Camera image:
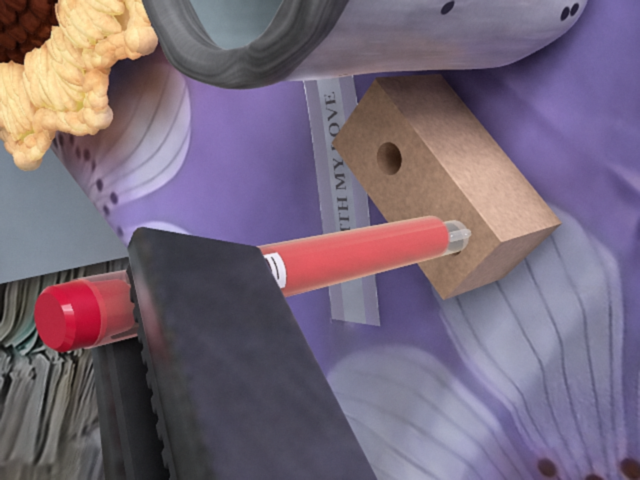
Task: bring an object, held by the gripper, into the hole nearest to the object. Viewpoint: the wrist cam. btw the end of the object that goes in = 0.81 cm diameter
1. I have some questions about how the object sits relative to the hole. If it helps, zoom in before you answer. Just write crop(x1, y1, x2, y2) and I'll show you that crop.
crop(380, 150, 540, 310)
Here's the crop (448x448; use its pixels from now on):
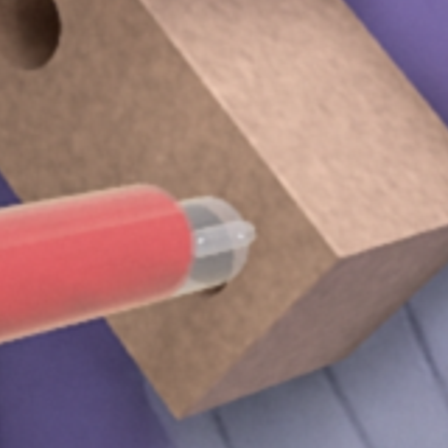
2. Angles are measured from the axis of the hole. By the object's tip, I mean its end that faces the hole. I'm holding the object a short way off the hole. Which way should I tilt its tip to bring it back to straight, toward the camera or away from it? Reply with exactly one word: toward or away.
toward
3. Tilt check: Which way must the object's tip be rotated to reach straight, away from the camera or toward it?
The tip must be rotated 8.2° toward the camera.
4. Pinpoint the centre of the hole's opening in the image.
(193, 251)
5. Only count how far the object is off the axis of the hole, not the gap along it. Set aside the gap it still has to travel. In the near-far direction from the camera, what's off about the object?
It's too near the camera.
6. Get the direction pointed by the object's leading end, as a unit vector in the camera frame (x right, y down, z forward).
[0.63, -0.12, 0.77]
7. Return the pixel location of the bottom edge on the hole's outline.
(207, 298)
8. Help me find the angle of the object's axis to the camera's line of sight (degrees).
29.2
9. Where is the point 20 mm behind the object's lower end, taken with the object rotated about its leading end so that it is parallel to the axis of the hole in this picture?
(112, 270)
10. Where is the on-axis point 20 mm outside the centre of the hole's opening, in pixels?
(59, 289)
